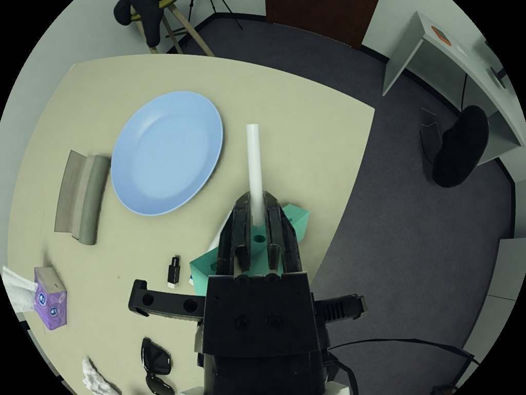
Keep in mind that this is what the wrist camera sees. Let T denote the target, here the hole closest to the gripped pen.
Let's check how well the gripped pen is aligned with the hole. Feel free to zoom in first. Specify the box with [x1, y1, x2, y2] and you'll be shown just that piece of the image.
[210, 160, 310, 260]
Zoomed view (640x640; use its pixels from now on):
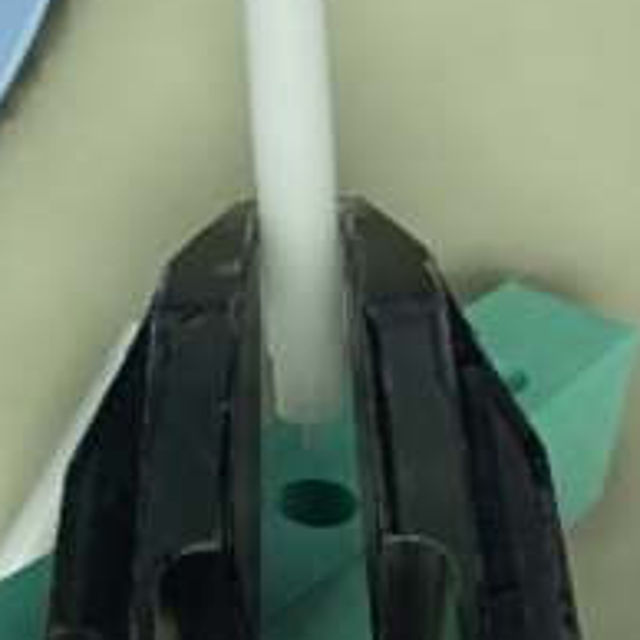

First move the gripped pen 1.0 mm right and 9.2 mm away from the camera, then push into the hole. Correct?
Not yet. That move goes the wrong way. Swing the gripped pen's tail end 8° right, pivoting on its leading end. Shift the gripped pen 1.0 mm right and 9.2 mm towards the camera. Then push it straight in.

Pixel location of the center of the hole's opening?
(317, 502)

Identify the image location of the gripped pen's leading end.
(313, 447)

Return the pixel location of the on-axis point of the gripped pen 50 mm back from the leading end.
(287, 41)

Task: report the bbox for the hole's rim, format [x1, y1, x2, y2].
[275, 479, 359, 527]

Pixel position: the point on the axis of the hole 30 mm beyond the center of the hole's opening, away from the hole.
(341, 267)

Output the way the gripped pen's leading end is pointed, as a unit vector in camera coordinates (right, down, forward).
[0.05, 0.93, 0.38]

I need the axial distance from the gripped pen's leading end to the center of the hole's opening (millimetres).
1.6 mm

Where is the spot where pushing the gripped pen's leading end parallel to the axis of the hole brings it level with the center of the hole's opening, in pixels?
(312, 459)

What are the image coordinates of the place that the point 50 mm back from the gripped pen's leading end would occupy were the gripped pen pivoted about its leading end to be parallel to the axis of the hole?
(354, 43)
